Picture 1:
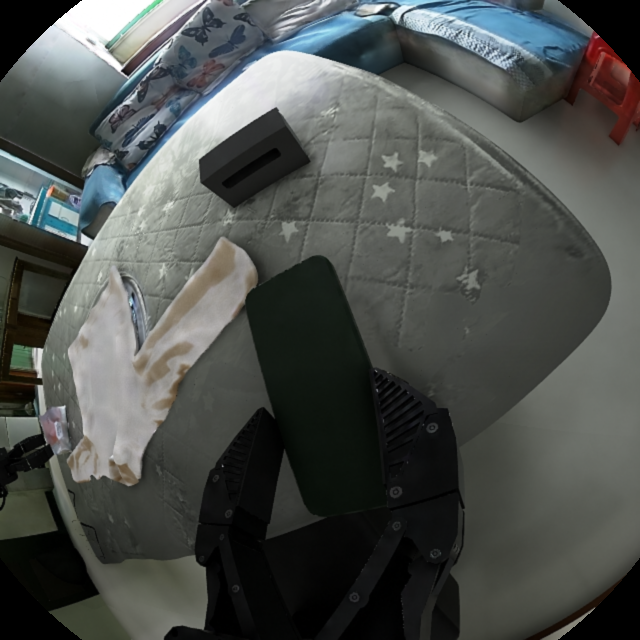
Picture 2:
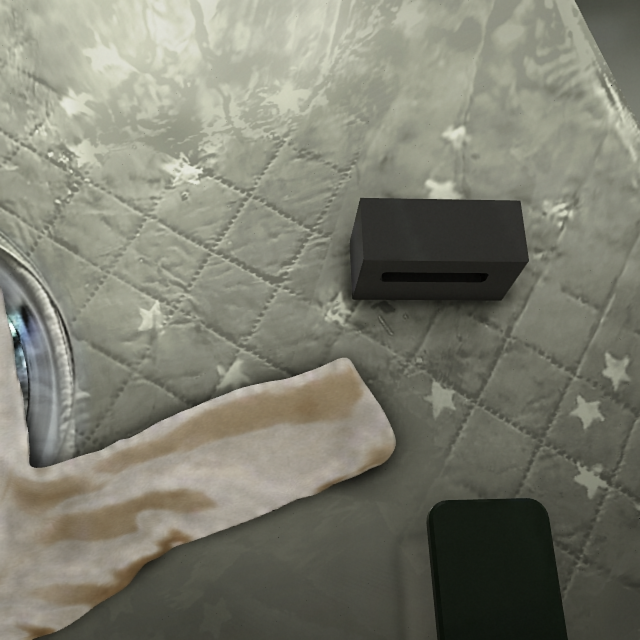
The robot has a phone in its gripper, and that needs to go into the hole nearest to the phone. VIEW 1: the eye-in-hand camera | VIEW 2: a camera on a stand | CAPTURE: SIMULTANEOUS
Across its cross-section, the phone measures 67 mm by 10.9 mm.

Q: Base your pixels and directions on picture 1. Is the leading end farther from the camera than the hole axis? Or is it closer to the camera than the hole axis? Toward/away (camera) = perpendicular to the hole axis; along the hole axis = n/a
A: closer
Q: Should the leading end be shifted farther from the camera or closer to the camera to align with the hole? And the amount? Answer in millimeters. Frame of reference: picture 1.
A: farther, 26.1 mm
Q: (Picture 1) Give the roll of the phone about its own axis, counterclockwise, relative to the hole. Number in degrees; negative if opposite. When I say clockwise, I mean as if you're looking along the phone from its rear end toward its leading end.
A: 0
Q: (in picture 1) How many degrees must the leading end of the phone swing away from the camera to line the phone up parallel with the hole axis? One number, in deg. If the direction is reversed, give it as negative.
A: -2
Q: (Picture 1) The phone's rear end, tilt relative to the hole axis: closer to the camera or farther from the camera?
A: closer
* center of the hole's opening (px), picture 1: [250, 168]
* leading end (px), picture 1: [283, 274]
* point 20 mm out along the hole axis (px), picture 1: [253, 180]
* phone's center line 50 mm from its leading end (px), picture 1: [304, 343]
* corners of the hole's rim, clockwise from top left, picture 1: [220, 183], [275, 146], [282, 155], [228, 189]
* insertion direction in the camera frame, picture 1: [-0.31, -0.91, 0.28]
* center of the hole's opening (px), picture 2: [434, 277]
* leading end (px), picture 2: [485, 500]
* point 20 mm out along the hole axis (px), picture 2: [436, 305]
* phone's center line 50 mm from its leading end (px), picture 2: [497, 595]
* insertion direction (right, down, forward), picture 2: [-0.03, -0.92, 0.39]
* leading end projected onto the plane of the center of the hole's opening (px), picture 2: [459, 261]
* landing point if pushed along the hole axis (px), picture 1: [247, 149]
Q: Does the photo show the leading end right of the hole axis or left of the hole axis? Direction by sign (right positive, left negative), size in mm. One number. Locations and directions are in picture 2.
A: +17.1
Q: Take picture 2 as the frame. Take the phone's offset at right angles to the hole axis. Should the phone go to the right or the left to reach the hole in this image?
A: The left
